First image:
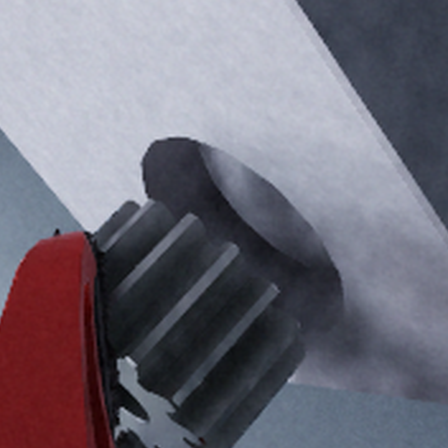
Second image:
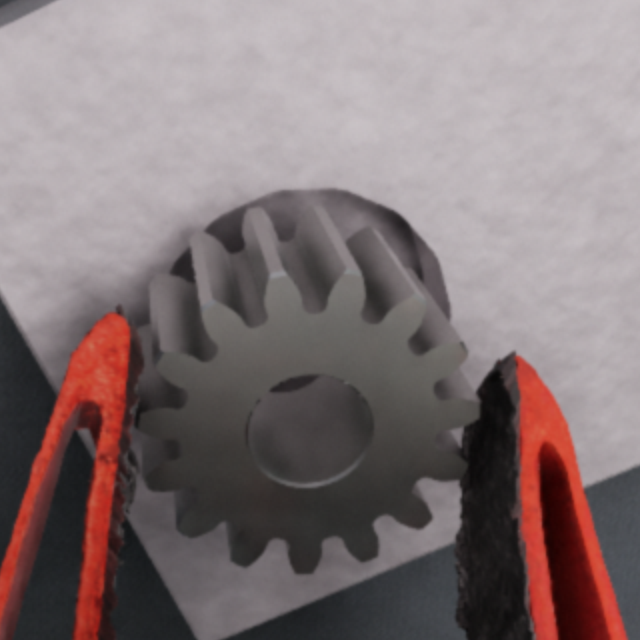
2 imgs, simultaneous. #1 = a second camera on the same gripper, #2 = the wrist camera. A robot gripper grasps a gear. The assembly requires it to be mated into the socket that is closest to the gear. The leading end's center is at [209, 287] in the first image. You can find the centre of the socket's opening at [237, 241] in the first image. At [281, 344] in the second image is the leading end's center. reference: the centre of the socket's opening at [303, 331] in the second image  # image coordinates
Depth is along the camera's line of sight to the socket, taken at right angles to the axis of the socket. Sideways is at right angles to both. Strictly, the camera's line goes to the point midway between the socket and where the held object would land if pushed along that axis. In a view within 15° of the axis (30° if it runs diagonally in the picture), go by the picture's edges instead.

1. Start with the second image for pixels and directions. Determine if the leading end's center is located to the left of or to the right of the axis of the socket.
left
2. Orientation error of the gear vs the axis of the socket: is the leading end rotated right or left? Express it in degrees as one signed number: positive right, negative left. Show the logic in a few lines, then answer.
Leading end at [281, 344]
20 mm back along its center line: [302, 410]
If it were straight, that would be at [306, 410]
The difference has a component of 3.3 px left
At about 7.94 px/mm, that's 3.3 / 7.94 = 0.4 mm
Its back end leans asin(0.4 / 20) = 1° that way, so its leading end points right
=> 1
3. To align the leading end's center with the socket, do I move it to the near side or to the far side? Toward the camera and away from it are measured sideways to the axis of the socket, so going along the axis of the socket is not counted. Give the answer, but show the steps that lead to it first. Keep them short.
The second image: leading end at [281, 344], socket at [303, 331]
The first image: leading end at [209, 287], socket at [237, 241]
Let g be the gap along the axis, d the offset away from the second image's camera, and s the offset to the right in the second image
s ≈ -3.7 mm
In the second image it looks 0.4 mm out along the axis: 0.44 g + 0.9 d + 0.02 s = 0.4
In the first image it looks 9.4 mm out along the axis: 0.9 g - 0.4 d - 0.16 s = 9.4
Solving: g = 8.2 mm, d = -3.5 mm
=> far side
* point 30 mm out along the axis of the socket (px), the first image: [123, 360]
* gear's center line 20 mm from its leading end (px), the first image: [135, 368]
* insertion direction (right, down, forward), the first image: [0.65, -0.68, 0.33]
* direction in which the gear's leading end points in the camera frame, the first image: [0.64, -0.70, 0.32]
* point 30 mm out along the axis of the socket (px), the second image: [345, 427]
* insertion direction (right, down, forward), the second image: [-0.07, -0.37, 0.93]
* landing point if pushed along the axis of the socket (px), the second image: [273, 322]
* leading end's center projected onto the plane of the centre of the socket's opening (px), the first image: [238, 257]
